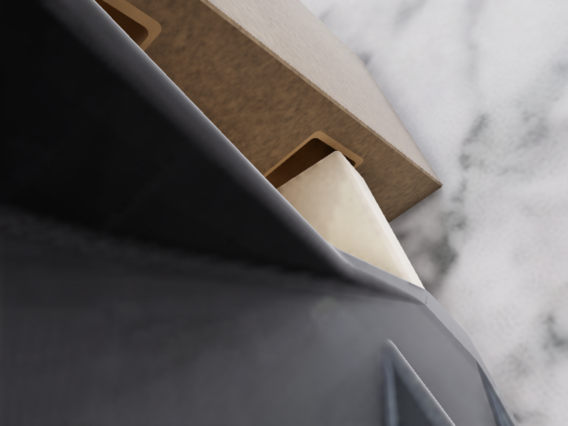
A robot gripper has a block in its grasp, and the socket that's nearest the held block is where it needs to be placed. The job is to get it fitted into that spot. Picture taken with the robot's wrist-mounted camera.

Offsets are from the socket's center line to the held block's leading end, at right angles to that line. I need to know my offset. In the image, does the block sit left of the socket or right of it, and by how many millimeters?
Right of it, 2 mm

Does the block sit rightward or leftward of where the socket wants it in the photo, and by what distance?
Rightward, 2 mm

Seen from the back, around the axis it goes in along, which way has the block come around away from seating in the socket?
Clockwise
